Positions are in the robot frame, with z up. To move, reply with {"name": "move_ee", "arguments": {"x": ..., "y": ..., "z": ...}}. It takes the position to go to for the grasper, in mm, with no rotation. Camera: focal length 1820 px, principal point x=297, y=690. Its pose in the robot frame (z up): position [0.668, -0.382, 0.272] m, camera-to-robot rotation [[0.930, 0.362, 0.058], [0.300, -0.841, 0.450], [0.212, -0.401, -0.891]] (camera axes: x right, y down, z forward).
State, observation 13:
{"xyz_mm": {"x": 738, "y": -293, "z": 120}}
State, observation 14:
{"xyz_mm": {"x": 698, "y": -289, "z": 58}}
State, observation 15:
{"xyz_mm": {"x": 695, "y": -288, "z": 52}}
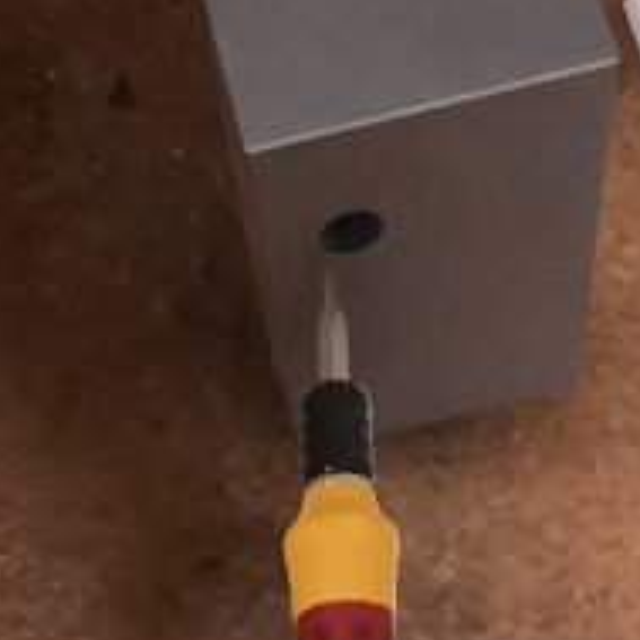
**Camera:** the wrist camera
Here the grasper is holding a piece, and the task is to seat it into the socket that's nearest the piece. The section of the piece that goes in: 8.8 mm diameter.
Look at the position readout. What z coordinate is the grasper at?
52 mm
